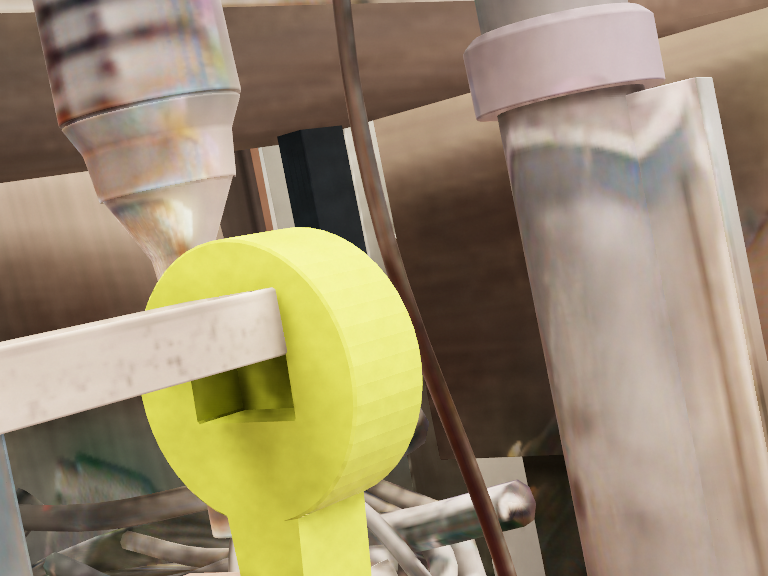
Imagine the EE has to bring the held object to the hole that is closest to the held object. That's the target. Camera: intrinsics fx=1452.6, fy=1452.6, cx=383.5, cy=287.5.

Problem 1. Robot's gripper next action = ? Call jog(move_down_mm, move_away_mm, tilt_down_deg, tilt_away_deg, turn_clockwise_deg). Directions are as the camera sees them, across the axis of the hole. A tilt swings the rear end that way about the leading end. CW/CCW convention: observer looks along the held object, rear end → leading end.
jog(12.7, 3.6, 0, 1, 3)
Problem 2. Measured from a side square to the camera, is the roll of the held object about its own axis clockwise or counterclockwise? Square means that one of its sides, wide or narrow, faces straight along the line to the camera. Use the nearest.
clockwise
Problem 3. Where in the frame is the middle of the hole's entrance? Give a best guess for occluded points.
(239, 384)
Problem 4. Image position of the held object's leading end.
(235, 327)
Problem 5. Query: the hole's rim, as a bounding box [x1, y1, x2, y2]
[185, 341, 296, 424]
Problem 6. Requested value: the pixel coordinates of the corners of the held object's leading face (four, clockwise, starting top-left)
(185, 302), (275, 286), (288, 354), (197, 366)
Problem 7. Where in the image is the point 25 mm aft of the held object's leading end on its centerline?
(158, 346)
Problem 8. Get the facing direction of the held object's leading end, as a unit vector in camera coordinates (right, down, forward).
[0.58, -0.14, 0.81]
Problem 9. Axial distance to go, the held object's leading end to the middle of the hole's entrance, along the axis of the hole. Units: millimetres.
0.3 mm
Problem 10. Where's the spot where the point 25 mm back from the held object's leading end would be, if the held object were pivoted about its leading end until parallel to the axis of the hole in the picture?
(156, 346)
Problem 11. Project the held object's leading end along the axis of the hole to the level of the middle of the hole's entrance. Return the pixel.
(236, 327)
